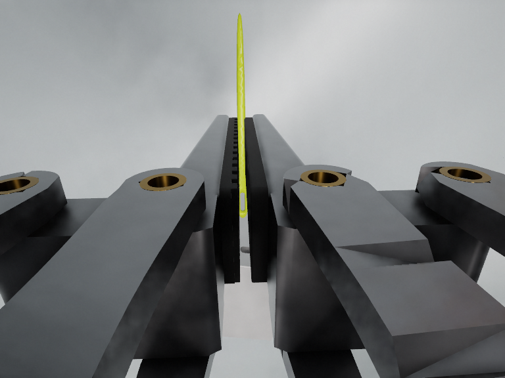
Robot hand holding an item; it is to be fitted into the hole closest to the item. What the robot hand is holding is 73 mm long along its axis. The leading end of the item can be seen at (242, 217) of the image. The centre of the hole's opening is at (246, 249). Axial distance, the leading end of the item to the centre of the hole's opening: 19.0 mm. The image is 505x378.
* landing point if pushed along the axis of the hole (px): (235, 252)
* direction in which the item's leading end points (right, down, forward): [0.00, 0.88, 0.47]
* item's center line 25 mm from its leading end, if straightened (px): (254, 162)
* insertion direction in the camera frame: [-0.19, 0.86, 0.46]
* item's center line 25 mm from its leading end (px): (241, 161)
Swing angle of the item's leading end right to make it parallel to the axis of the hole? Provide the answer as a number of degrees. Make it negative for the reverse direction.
-11
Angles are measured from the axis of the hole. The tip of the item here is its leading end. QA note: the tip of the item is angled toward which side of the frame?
Right
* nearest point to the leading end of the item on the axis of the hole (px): (255, 215)
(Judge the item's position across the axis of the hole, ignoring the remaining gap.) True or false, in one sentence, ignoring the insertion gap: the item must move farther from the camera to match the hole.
True, it must move farther from the camera.
